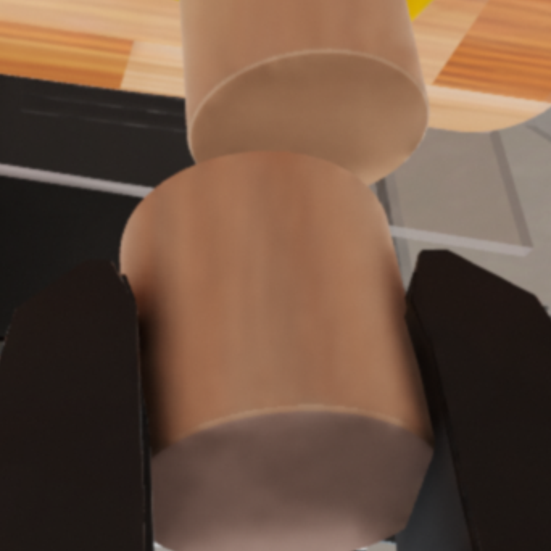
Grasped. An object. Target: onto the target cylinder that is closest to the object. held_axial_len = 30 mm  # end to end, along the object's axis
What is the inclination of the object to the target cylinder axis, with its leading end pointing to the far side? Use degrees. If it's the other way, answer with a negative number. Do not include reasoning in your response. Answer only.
9.6
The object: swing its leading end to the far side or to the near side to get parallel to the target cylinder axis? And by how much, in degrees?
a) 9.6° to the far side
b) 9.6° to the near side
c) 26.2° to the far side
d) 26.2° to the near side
b
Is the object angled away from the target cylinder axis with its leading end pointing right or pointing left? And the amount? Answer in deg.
1.6° left
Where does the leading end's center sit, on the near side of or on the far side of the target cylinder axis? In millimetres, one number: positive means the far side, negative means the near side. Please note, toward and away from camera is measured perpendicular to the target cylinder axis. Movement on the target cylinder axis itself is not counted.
-2.2
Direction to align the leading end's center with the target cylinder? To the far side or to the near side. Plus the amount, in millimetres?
2.2 mm to the far side
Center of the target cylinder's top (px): [308, 135]
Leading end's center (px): [254, 246]
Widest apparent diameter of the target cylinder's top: 245 px
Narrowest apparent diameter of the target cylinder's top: 149 px
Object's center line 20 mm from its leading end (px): [272, 400]
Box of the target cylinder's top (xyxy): [187, 50, 430, 204]
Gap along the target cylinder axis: 15.8 mm
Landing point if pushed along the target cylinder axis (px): [243, 132]
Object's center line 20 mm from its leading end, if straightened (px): [270, 416]
